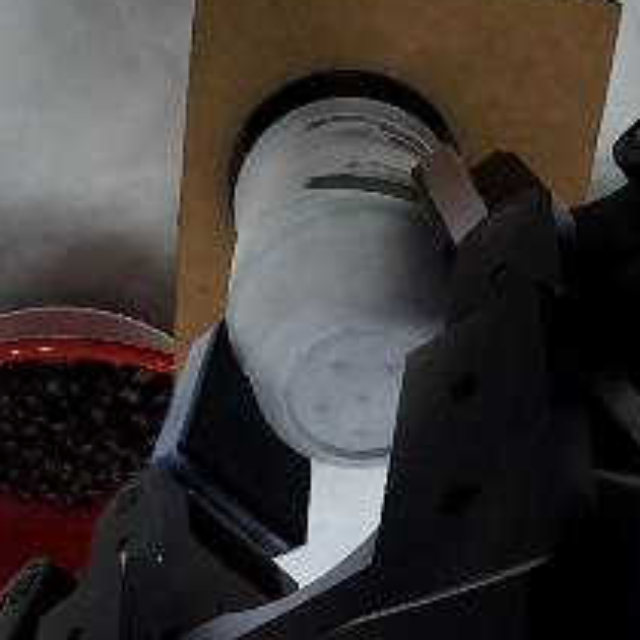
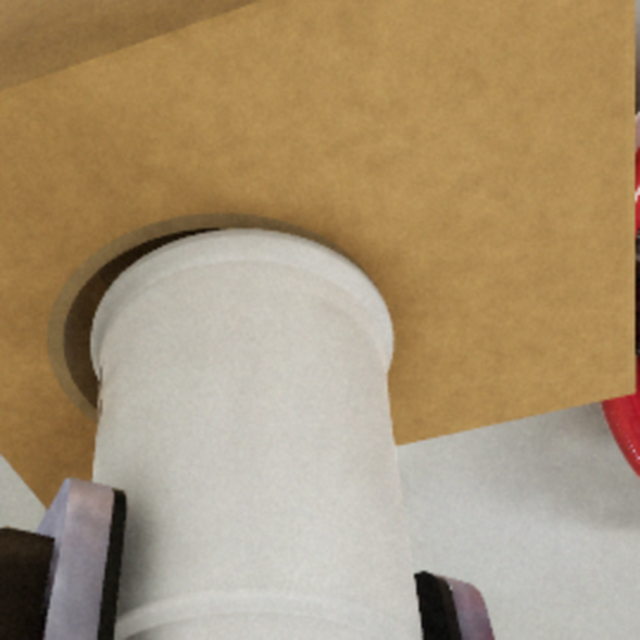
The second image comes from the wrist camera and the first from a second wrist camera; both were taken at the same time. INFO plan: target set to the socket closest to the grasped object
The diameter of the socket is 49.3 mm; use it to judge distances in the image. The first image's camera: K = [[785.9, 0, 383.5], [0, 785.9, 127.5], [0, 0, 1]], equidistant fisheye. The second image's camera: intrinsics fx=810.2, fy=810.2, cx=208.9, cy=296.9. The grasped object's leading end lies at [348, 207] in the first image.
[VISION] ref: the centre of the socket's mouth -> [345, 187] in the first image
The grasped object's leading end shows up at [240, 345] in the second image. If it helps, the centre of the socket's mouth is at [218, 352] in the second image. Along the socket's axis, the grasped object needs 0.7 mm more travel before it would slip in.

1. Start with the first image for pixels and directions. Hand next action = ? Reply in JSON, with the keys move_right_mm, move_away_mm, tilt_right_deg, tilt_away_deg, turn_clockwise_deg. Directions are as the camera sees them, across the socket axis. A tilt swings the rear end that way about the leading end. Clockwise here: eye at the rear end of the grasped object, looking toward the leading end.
{"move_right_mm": -0.3, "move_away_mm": -4.1, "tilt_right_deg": -1, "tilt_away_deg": 1, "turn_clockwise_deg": 0}
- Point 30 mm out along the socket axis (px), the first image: [348, 244]
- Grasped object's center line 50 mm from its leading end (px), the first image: [356, 316]
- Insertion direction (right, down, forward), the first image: [-0.06, -0.25, 0.97]
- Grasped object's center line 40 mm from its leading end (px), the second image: [247, 579]
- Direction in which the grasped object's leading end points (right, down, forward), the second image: [0.01, -0.66, 0.75]
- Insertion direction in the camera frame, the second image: [-0.01, -0.66, 0.75]
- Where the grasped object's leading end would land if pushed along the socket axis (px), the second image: [240, 342]
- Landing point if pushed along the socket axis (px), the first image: [347, 206]

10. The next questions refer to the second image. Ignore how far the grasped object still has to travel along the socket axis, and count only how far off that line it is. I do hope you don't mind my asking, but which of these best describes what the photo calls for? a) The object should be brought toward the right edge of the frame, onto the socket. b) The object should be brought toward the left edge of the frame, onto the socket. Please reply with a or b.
b

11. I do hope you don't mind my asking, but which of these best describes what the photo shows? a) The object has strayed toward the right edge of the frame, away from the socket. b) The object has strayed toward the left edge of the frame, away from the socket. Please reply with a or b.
a
